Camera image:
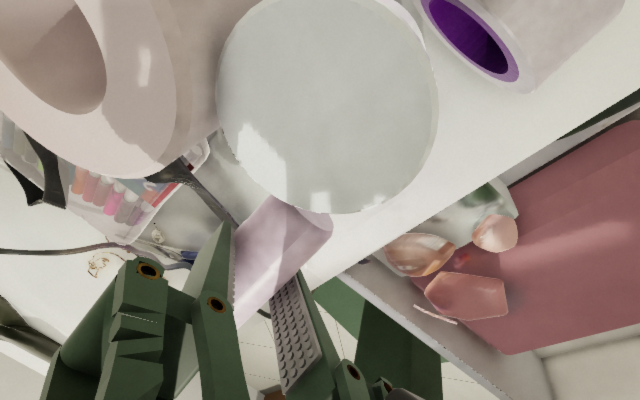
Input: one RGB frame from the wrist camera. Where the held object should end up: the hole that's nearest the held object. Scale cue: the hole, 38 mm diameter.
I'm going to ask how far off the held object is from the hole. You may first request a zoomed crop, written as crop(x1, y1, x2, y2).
crop(220, 0, 590, 370)
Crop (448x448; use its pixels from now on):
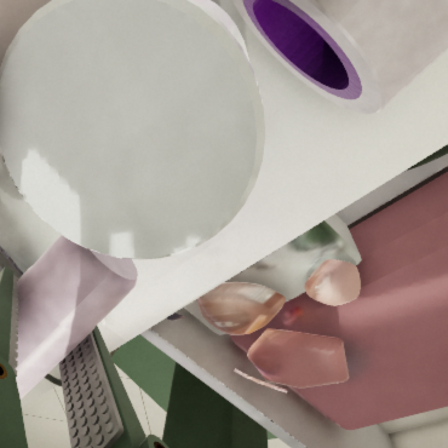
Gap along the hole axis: 93.7 mm
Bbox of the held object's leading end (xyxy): [76, 220, 139, 281]
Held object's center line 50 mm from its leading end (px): [34, 326]
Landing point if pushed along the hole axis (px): [296, 47]
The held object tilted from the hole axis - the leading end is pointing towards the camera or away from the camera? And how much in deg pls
Away, 6°
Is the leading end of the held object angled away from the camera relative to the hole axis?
Yes
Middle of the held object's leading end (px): [108, 249]
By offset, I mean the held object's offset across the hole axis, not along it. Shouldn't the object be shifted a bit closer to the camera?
Yes
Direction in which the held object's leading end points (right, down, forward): [0.67, -0.69, -0.28]
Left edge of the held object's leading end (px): [78, 220]
